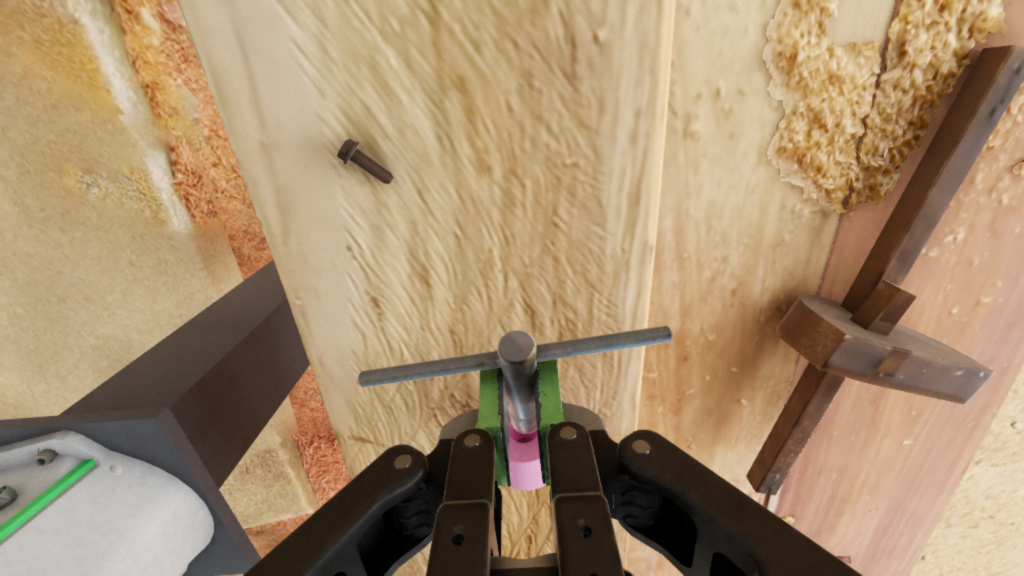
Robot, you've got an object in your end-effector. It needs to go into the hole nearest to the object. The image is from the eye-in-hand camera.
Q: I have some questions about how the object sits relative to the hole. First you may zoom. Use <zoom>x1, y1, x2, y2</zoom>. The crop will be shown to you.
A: <zoom>420, 320, 570, 470</zoom>
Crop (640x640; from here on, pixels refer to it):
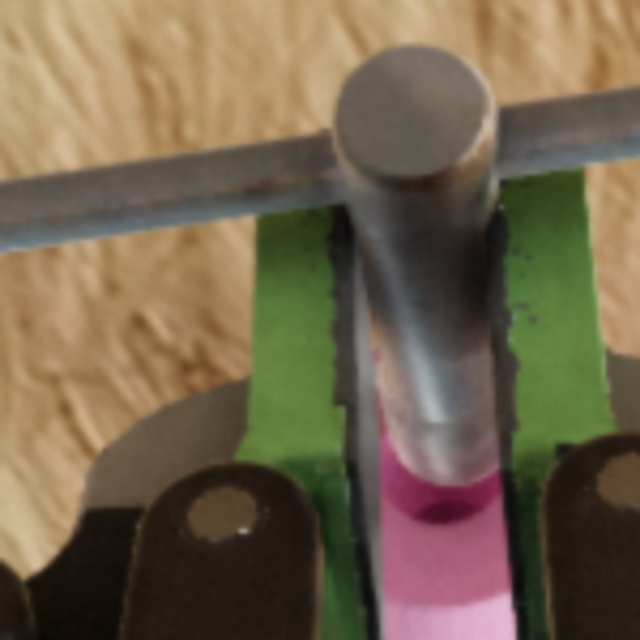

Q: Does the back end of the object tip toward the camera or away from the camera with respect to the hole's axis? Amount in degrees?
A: Toward, 13°

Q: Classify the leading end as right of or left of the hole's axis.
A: Right

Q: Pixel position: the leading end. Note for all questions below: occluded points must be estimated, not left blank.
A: (452, 423)

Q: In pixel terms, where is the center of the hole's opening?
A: (441, 461)

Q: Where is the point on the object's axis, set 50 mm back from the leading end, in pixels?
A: (429, 248)

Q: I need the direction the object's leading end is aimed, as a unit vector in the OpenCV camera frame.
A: [0.07, 0.57, 0.82]

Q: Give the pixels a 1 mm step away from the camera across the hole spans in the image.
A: 8.0

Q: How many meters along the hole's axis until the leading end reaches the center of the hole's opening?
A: 0.008 m

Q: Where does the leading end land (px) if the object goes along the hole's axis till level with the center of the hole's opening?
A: (456, 461)

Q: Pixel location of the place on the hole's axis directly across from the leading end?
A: (436, 423)
